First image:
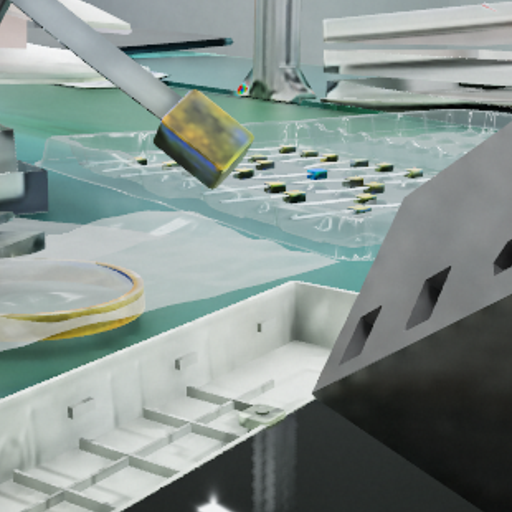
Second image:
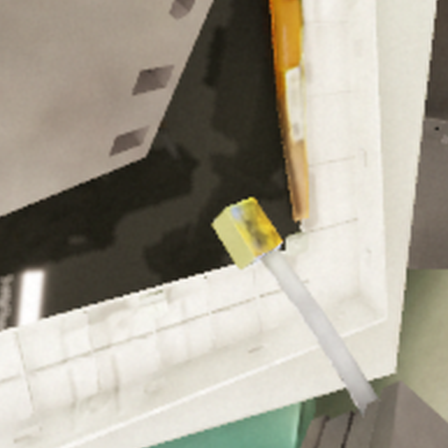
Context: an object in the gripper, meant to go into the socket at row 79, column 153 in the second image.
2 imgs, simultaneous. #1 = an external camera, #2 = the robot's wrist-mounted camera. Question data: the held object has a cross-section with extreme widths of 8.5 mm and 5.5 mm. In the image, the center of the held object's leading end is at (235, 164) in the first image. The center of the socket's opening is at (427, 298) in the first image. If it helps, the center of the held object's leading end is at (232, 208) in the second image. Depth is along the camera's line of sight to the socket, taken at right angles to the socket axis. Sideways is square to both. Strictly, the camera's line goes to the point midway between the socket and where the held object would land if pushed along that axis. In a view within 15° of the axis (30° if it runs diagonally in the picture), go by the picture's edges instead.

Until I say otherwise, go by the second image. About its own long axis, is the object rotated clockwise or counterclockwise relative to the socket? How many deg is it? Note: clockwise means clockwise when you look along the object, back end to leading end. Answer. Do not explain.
Clockwise, 1°
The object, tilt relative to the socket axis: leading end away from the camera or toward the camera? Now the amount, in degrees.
Away, 1°
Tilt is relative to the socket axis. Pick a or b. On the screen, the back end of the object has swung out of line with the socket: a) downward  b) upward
a
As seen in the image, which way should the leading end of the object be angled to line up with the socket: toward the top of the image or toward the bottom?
bottom
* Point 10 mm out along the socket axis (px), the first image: (373, 258)
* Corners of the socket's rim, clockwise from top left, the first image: (425, 279), (452, 264), (429, 318), (402, 332)
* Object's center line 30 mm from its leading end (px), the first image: (71, 32)
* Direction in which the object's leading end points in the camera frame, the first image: [0.78, 0.63, 0.02]
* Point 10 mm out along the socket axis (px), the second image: (185, 108)
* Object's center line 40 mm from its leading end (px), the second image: (347, 391)
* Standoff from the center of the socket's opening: 32 mm
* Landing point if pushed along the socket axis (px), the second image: (127, 109)
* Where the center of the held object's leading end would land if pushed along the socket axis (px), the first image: (409, 291)
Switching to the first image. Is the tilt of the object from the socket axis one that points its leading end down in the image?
Yes
